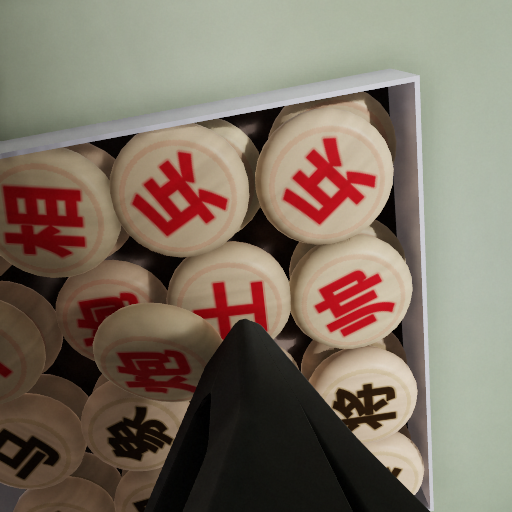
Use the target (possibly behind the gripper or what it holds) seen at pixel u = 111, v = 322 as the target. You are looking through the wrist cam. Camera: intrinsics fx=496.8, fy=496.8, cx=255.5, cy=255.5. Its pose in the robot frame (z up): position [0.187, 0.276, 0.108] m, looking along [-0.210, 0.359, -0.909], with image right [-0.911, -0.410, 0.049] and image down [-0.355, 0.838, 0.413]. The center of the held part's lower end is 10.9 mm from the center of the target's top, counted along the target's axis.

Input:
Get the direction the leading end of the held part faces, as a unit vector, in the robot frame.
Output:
[0.00, -0.35, -0.94]
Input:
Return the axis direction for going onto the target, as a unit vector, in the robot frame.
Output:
[0.00, 0.00, -1.00]
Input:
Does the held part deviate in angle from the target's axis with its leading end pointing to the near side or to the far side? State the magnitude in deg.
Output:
near side, 20.4 degrees
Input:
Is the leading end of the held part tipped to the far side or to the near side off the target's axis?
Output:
near side
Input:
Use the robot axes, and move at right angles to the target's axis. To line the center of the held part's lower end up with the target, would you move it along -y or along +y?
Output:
+y
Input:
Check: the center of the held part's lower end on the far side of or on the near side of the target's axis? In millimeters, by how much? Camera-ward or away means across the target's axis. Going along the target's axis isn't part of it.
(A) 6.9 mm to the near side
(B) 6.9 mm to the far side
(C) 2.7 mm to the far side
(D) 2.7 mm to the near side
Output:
A
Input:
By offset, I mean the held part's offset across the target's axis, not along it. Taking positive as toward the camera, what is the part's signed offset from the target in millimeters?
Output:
+6.9 mm
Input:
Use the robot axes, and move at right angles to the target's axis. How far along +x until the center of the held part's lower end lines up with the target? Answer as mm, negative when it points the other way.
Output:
11.4
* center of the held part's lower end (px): (165, 339)
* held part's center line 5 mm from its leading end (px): (159, 359)
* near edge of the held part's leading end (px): (179, 301)
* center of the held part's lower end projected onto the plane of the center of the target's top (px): (171, 311)
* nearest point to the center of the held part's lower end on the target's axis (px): (100, 350)
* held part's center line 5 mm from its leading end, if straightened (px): (162, 353)
